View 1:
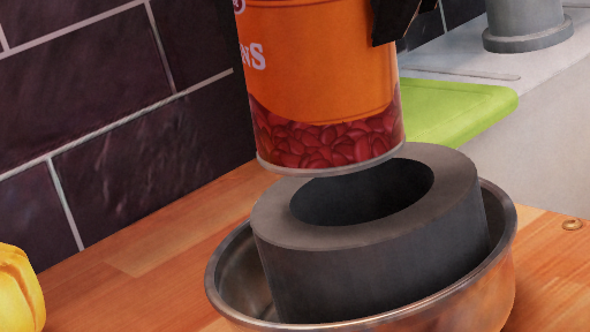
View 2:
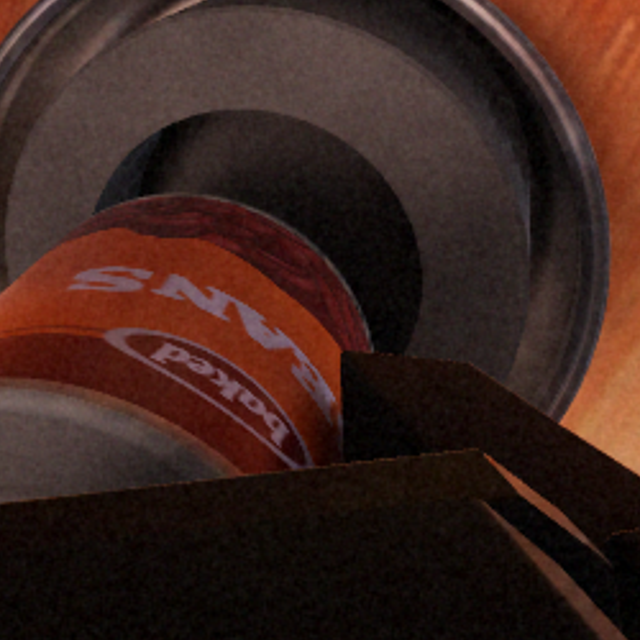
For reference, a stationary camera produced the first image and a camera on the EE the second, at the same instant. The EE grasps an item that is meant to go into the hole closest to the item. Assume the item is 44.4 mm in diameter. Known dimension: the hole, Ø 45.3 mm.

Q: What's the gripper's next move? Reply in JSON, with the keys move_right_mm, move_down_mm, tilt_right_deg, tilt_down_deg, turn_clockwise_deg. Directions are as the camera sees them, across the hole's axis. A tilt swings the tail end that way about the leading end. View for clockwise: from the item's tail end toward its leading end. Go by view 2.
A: {"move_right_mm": 2.8, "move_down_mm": -6.2, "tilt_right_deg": -5, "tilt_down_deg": 4, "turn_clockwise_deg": 0}
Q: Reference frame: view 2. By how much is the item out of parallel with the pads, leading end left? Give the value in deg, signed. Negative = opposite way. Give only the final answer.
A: -18
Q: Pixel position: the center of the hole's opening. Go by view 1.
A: (360, 190)
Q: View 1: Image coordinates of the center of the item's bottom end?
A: (331, 148)
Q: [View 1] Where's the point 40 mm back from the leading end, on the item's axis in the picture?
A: (313, 16)
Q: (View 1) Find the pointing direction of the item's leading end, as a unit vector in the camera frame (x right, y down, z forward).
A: [0.14, 0.92, 0.37]
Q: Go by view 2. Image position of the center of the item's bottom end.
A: (189, 368)
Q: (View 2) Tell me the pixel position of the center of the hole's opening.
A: (246, 276)
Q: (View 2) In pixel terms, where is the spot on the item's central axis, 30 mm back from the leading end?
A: (132, 480)
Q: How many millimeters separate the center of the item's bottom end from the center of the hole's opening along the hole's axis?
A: 17 mm
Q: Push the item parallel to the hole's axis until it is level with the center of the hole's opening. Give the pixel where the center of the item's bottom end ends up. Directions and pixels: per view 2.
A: (223, 316)
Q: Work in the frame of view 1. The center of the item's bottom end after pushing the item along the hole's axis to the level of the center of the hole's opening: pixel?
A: (344, 199)
